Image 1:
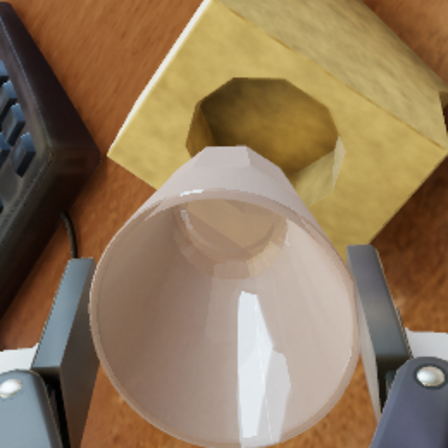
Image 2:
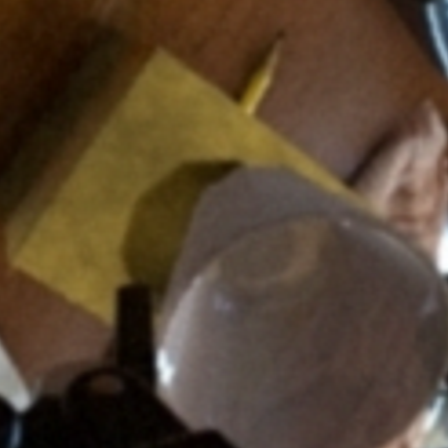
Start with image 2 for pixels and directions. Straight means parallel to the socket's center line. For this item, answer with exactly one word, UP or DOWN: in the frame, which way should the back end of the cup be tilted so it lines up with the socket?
UP
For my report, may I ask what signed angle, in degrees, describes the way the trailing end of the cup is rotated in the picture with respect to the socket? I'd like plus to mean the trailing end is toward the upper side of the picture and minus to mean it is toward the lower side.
-9°
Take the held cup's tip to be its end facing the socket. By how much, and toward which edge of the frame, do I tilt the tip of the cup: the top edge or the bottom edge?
9° toward the bottom edge
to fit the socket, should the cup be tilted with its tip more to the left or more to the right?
left
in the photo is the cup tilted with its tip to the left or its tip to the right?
right
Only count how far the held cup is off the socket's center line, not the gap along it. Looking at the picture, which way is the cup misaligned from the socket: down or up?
Up
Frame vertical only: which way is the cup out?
Toward the top
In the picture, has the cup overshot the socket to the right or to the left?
It has overshot to the right.
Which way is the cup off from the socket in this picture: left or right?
right
